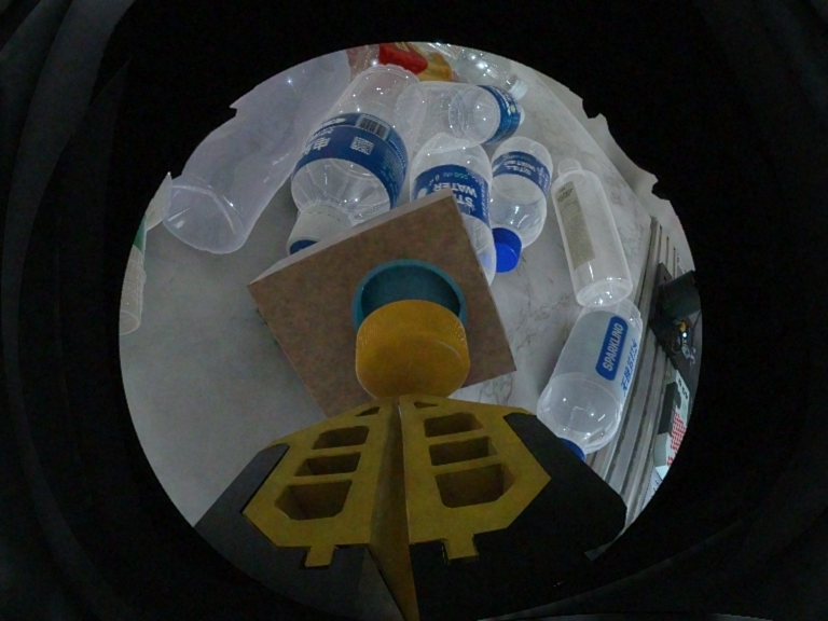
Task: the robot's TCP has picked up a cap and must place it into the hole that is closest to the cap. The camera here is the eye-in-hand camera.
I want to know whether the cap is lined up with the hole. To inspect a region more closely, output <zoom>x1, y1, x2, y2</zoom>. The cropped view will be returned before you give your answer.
<zoom>300, 190, 490, 380</zoom>
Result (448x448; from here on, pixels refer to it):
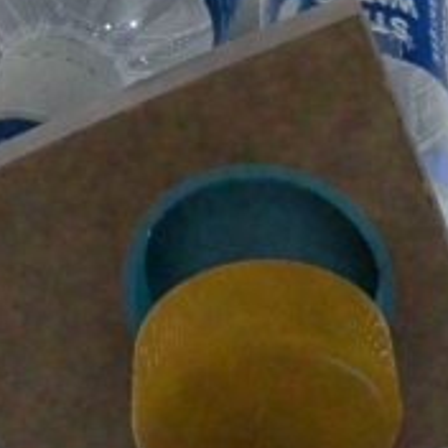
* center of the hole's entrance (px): (256, 296)
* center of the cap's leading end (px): (263, 361)
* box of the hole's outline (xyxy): [133, 178, 381, 402]
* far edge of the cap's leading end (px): (241, 444)
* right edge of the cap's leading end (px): (387, 370)
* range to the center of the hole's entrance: 11.7 cm
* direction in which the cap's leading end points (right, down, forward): [-0.05, -0.63, 0.78]
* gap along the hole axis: 13.6 mm
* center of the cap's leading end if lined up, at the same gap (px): (245, 345)
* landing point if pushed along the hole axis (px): (272, 310)

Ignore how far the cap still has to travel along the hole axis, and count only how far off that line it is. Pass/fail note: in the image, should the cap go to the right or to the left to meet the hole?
To the left

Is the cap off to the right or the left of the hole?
It's off to the right.

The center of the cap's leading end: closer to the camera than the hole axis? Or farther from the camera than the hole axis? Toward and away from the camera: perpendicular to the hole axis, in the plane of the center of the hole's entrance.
farther

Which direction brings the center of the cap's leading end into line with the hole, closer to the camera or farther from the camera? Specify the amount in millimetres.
closer, 1.5 mm

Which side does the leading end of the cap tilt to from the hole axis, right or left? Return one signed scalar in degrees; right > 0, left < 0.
-10

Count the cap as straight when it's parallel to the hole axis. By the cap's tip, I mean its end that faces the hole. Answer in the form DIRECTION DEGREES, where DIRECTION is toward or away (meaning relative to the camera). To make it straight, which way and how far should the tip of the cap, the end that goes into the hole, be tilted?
away 13

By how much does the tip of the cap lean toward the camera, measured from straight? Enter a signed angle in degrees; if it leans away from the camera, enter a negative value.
13°
